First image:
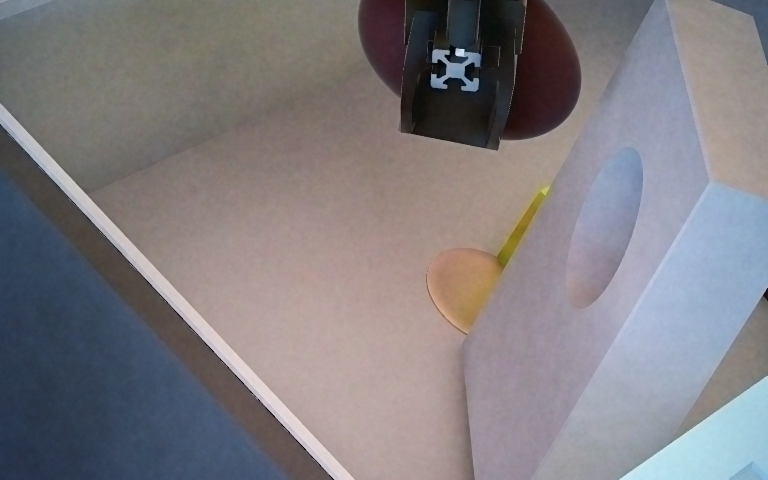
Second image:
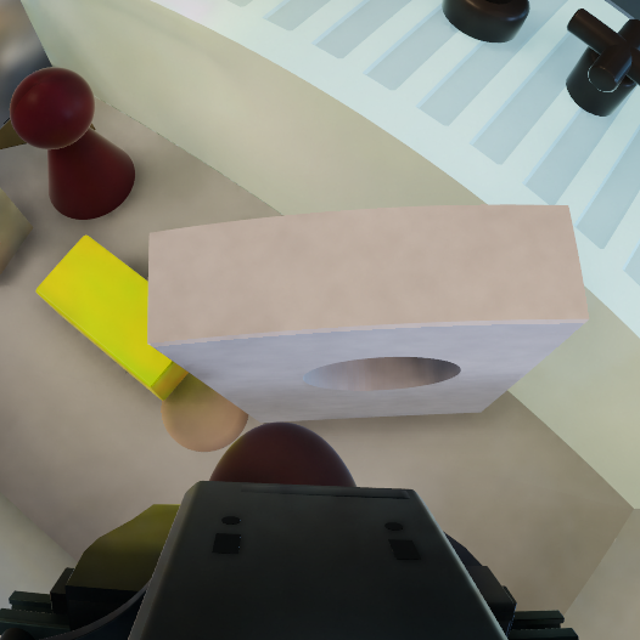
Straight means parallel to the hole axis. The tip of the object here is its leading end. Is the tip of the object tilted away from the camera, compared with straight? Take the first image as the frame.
Yes

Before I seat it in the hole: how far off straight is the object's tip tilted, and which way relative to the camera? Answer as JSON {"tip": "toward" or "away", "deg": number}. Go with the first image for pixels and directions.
{"tip": "away", "deg": 9}

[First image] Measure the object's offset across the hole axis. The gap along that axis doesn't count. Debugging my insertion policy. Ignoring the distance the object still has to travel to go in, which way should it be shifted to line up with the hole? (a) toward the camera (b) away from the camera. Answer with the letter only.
a

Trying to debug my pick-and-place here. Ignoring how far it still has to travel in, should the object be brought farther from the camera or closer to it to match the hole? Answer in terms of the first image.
Closer

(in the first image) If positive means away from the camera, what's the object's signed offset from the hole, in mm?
+15.0 mm

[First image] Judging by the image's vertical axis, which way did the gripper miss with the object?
Up

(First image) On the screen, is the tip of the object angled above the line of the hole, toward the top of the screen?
No

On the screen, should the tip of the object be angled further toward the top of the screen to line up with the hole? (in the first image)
Yes

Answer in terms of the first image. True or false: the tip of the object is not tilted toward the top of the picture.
True
